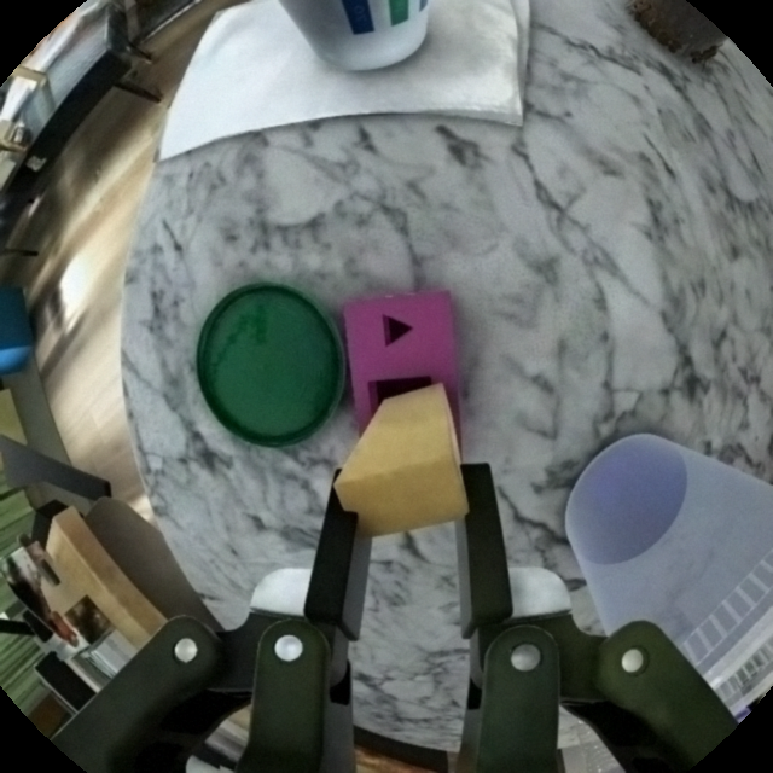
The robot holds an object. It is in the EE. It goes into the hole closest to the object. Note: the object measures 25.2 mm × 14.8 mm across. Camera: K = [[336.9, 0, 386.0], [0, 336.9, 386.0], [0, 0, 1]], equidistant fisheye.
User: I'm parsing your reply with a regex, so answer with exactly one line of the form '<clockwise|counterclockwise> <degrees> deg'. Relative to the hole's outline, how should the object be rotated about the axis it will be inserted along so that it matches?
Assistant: clockwise 12.0 deg
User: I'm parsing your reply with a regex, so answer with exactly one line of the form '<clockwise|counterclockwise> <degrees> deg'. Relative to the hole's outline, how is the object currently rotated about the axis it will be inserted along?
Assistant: counterclockwise 12.0 deg
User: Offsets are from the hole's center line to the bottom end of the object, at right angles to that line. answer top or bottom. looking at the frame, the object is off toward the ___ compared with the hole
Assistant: bottom
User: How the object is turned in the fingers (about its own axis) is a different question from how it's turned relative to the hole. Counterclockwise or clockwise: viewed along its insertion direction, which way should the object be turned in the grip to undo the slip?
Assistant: It should be turned clockwise in the grip.
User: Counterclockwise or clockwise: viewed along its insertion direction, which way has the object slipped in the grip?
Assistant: It has slipped counterclockwise in the grip.
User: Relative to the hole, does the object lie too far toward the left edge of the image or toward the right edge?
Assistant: It lies too far toward the right edge.
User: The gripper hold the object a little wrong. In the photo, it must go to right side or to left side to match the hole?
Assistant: Left side
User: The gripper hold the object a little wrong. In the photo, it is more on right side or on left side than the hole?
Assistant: Right side
